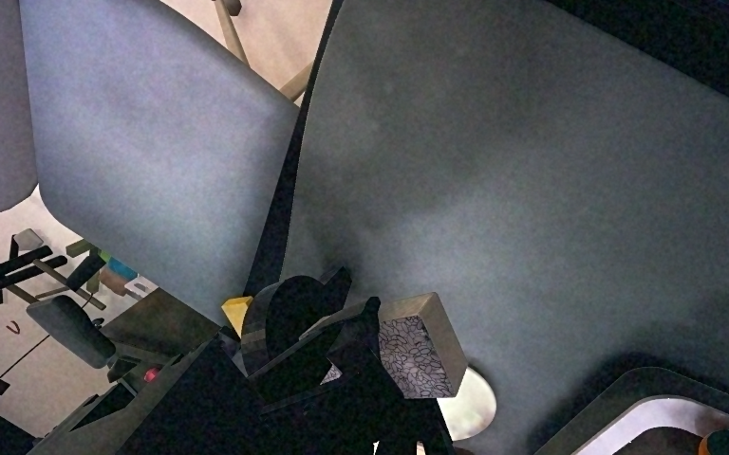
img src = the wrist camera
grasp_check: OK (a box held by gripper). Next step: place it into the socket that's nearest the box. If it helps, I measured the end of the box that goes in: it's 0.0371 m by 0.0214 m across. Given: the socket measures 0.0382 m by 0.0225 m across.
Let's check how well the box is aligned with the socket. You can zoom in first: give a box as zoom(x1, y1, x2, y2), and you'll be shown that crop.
zoom(240, 195, 500, 455)
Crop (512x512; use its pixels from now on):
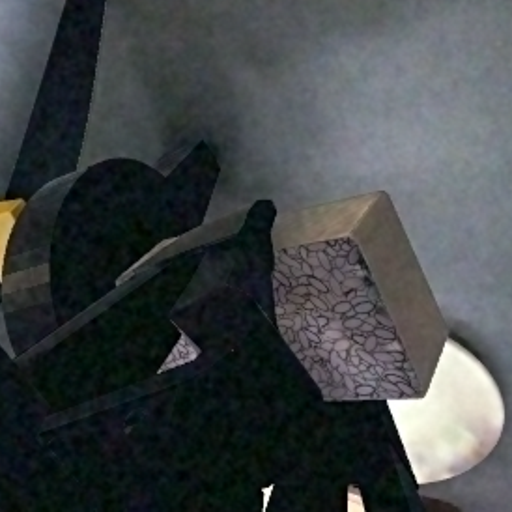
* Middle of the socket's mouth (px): (144,273)
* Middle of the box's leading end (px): (165,319)
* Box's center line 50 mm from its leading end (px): (314,299)
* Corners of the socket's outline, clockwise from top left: (126,200), (190,293), (163,351), (90,251)
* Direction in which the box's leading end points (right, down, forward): [-0.77, 0.31, 0.56]
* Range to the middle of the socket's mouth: 20.1 cm
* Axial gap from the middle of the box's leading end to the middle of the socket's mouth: 8.5 mm
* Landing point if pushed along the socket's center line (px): (142,323)

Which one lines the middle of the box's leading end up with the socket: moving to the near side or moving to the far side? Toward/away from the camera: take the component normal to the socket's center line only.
Far side

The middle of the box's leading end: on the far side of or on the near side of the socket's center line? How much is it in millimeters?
Near side, 4.3 mm

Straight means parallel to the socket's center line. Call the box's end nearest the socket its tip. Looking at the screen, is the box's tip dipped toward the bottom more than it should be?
No

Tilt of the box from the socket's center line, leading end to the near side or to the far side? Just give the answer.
Far side

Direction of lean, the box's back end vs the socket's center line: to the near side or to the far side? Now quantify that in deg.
Near side, 7 degrees

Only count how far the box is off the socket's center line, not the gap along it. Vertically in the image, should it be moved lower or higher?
Higher

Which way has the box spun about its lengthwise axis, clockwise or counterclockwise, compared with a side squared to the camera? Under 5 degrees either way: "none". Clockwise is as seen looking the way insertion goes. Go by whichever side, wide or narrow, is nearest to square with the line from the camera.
Counterclockwise

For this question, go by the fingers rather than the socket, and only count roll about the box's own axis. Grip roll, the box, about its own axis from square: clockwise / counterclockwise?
Clockwise

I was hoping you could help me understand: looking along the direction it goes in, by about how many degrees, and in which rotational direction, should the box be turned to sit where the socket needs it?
14° counterclockwise

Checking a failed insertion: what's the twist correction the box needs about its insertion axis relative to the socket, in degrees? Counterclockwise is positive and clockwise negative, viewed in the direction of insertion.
14°
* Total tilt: 8 degrees
